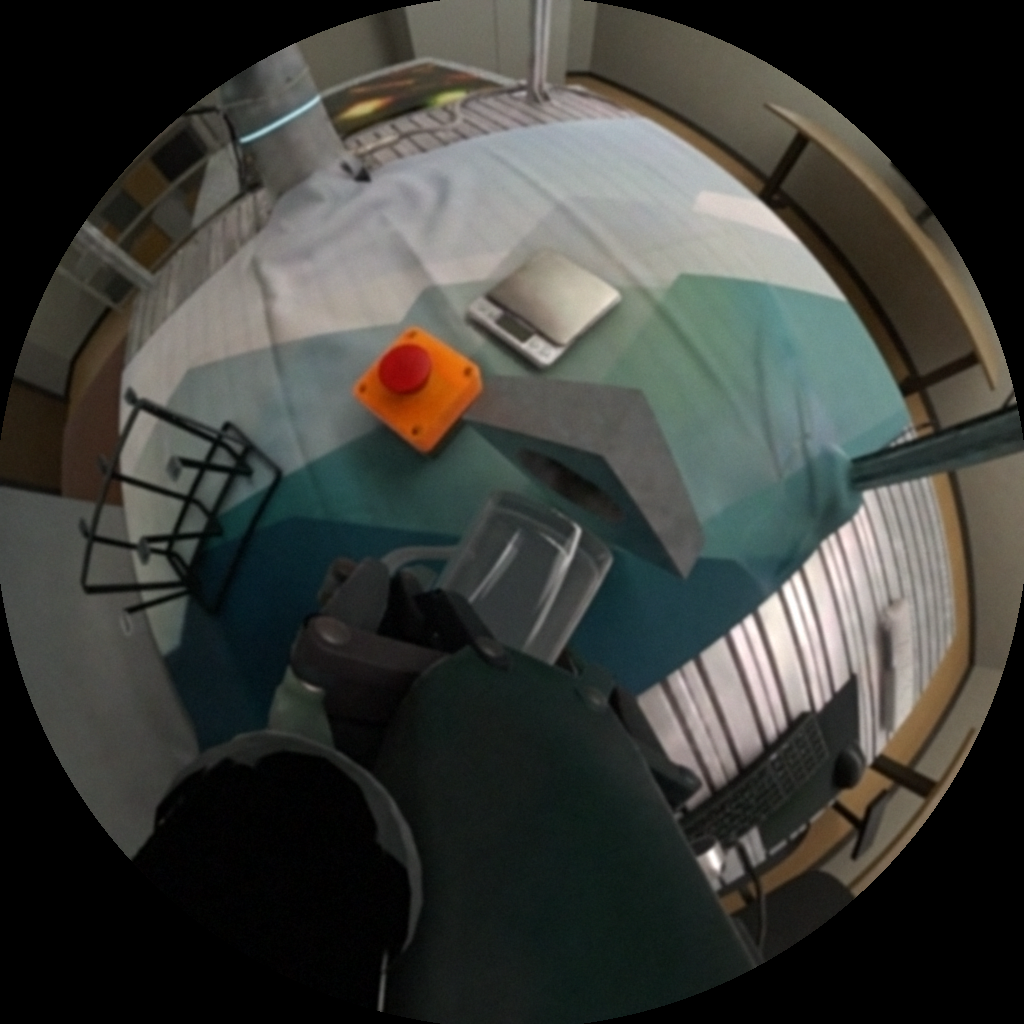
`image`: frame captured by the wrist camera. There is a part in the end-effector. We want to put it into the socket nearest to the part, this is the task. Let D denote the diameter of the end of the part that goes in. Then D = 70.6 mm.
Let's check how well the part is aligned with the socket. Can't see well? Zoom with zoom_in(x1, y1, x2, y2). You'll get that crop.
zoom_in(410, 360, 710, 660)
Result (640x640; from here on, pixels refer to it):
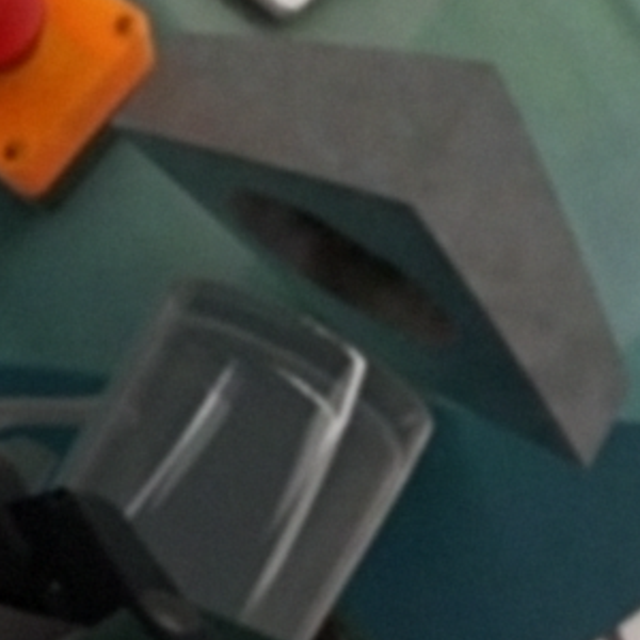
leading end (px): [299, 357]
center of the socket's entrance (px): [339, 270]
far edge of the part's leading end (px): [283, 381]
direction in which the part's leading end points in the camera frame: [0.50, -0.84, 0.21]
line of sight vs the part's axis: 77°
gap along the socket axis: 26 mm
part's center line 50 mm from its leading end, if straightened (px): [183, 534]
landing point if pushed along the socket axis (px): [357, 265]
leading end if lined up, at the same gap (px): [285, 355]
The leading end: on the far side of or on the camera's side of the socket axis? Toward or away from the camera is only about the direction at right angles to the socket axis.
camera's side
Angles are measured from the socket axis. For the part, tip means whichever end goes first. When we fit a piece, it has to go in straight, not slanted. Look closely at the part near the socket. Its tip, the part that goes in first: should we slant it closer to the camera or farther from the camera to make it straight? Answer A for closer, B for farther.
A
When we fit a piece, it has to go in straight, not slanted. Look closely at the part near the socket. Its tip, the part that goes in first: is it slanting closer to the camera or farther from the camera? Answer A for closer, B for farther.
B
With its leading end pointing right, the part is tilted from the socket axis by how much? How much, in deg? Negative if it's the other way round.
-3
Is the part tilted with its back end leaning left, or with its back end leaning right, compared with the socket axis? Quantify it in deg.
right, 3°
